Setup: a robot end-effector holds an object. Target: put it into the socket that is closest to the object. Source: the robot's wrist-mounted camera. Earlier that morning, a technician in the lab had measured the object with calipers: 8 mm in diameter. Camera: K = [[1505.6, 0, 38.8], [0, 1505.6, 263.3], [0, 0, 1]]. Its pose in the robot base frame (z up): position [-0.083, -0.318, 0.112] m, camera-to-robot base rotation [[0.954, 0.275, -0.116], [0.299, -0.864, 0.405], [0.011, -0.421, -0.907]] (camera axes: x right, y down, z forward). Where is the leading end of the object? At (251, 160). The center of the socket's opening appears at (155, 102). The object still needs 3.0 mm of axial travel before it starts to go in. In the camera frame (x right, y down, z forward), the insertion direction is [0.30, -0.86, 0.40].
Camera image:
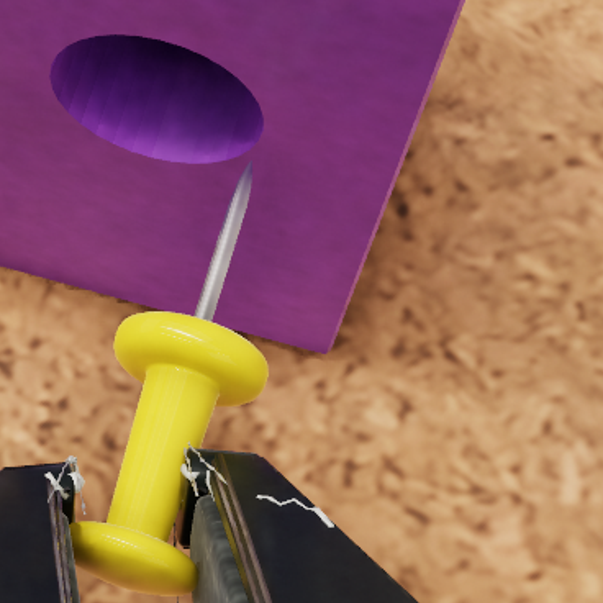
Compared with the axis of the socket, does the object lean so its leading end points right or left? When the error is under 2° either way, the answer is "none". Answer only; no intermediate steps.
none
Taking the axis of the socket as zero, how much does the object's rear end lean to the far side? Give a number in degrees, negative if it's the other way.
+1
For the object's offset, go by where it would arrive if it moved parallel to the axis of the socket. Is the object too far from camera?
No
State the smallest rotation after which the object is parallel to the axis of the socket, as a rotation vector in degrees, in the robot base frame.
[-1, 0, 1]
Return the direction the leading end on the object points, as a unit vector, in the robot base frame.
[0.02, 1.00, 0.01]
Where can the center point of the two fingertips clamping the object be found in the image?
(125, 493)
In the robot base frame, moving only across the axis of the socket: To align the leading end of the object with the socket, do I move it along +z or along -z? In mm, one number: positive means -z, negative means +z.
+1.8
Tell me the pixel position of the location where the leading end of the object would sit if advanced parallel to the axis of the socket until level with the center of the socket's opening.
(264, 114)
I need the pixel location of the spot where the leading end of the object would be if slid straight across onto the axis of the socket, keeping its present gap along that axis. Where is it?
(140, 146)
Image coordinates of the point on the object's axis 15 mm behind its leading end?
(174, 411)
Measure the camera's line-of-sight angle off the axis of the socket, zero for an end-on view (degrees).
59°
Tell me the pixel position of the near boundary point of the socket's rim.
(169, 42)
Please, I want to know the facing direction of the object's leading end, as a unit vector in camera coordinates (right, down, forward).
[0.31, -0.86, 0.39]
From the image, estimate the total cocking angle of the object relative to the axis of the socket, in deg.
1°
